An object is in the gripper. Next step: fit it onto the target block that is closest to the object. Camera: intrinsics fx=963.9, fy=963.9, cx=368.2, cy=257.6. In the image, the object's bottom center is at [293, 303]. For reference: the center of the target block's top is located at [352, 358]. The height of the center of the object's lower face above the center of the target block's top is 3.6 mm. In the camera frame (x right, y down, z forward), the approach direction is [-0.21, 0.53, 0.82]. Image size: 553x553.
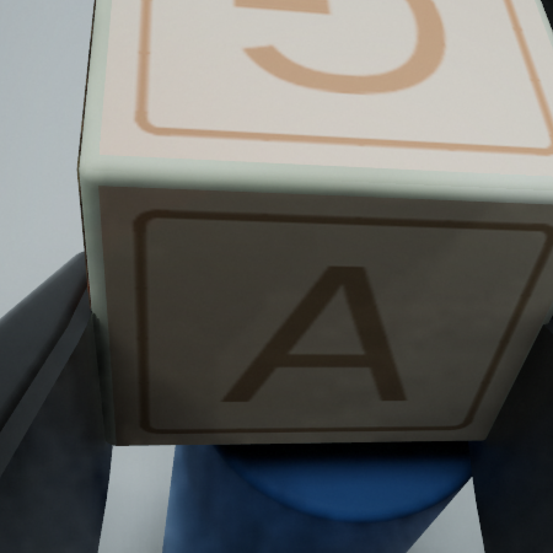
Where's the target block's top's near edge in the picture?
[301, 510]
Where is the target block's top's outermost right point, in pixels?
[506, 414]
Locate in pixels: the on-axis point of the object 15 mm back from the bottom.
[318, 180]
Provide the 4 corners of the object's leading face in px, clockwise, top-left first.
[116, 179], [435, 191], [493, 446], [100, 454]
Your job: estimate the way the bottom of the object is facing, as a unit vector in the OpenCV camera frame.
[-0.18, 0.64, 0.75]
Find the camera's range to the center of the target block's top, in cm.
8.4 cm
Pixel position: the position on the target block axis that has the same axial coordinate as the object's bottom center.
[361, 339]
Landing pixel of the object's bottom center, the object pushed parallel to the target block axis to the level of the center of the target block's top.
[287, 324]
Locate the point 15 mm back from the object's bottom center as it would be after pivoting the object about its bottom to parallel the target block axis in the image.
[323, 200]
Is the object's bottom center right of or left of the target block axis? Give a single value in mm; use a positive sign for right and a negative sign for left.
-6
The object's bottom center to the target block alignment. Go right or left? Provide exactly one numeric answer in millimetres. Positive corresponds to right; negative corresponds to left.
6
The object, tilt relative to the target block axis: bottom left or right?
right
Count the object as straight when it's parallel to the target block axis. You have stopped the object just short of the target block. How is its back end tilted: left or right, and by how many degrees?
Left, 3°
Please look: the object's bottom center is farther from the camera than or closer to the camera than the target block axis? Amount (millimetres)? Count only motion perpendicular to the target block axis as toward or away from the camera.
1 mm farther
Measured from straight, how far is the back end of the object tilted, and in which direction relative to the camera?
7°, away from the camera
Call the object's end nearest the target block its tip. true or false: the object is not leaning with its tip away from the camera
true
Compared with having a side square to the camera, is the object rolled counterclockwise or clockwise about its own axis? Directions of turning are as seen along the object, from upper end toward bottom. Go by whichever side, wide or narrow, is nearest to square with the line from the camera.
counterclockwise
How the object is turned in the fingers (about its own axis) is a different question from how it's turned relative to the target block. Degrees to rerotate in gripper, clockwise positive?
+3°
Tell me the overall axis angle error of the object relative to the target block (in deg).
7
